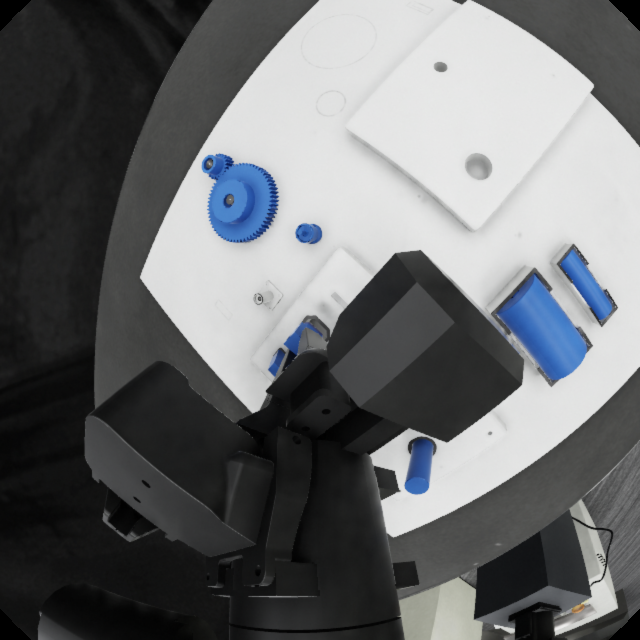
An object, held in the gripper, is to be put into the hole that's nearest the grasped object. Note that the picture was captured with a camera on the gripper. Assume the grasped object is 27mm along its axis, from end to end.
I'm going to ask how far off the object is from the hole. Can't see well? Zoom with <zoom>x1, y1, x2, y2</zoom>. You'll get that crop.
<zoom>260, 280, 360, 380</zoom>
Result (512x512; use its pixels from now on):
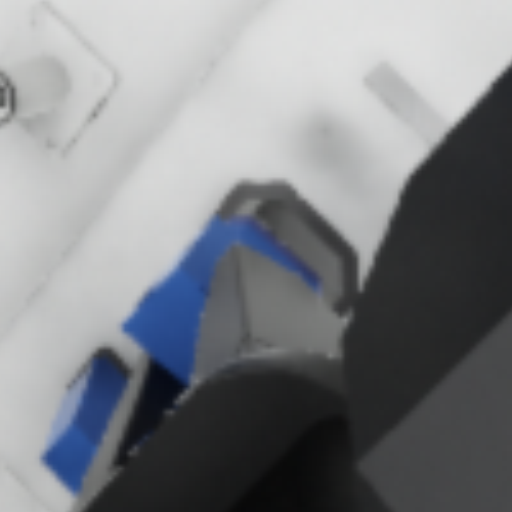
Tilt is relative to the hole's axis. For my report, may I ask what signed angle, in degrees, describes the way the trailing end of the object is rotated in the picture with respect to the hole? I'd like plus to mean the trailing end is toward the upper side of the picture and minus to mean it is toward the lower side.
-8°
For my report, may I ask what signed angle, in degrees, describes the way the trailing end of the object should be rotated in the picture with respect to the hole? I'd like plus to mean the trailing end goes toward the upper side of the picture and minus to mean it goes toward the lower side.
+8°
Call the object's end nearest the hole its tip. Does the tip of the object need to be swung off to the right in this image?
Yes.
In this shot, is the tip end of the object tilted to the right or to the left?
It's tilted to the left.
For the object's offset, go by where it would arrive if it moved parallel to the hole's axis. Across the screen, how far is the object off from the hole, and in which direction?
1 mm to the left
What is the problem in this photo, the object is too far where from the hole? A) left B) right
A
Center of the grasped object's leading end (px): (268,266)
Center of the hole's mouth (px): (288,253)
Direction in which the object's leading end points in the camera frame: [0.22, -0.36, 0.90]
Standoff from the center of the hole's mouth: 3 mm
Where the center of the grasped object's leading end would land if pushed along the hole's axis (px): (278,259)
